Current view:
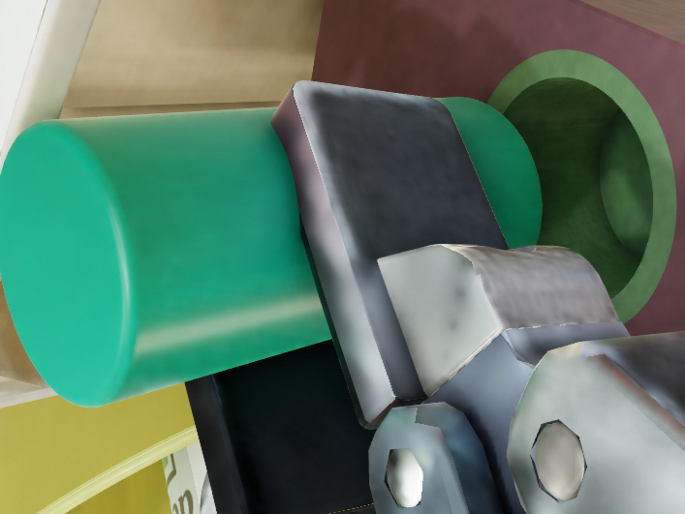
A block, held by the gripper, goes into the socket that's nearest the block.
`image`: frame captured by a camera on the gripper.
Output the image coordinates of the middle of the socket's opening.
(561, 194)
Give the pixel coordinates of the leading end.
(468, 195)
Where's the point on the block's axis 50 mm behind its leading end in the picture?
(152, 258)
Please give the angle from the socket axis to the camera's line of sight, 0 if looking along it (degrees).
44°
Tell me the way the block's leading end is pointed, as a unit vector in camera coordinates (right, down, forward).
[0.66, -0.12, 0.74]
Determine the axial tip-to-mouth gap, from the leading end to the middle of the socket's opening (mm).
9.7 mm
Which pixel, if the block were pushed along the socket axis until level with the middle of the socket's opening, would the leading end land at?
(516, 189)
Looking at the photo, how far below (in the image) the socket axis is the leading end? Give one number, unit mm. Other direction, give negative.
-1.7
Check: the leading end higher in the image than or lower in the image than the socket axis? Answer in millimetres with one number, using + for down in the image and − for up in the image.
-1.7
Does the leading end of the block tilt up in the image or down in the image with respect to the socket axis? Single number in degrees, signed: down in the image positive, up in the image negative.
-3
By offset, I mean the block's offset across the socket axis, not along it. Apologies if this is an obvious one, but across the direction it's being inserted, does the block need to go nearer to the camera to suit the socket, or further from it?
nearer
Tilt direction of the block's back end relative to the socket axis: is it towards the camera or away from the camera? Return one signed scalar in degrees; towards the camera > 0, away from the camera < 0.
+6
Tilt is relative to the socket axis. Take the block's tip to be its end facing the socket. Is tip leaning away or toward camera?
away
